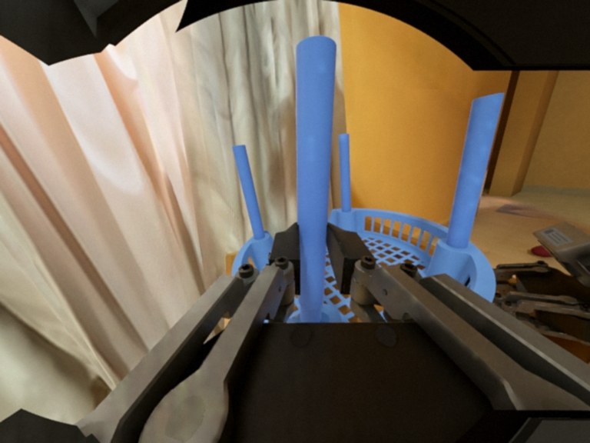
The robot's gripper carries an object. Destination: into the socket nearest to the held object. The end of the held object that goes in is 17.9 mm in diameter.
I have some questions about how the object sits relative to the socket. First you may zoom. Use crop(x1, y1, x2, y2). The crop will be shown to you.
crop(270, 250, 370, 350)
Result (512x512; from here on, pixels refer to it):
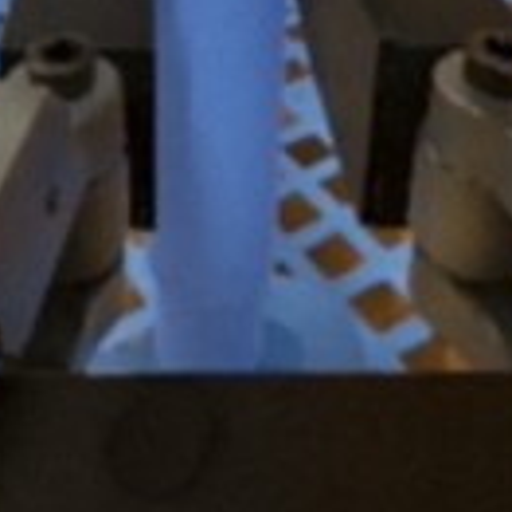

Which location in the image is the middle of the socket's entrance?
x=251, y=361

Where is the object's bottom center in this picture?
x=207, y=348

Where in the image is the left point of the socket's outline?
x=197, y=367

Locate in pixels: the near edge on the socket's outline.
x=259, y=413

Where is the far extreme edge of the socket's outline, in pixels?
x=244, y=315

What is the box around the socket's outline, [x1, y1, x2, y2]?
[197, 315, 306, 413]

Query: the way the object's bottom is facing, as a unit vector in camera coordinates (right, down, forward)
[0.01, 0.94, 0.33]

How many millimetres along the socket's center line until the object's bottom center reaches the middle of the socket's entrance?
3.4 mm

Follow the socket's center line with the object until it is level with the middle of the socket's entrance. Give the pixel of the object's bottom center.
x=209, y=362

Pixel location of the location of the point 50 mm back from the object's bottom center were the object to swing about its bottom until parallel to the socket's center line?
x=172, y=104

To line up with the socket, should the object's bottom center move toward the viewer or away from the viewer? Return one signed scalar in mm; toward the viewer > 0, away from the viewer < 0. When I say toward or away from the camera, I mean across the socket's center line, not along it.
0.7

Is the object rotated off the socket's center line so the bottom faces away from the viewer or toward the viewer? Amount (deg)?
toward, 1°

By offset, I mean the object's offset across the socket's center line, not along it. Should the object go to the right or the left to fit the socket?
It should go to the right.

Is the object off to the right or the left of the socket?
It's off to the left.

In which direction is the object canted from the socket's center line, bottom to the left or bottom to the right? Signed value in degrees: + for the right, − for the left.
-7

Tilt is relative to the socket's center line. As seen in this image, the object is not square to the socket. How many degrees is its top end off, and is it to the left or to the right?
7 degrees, to the right
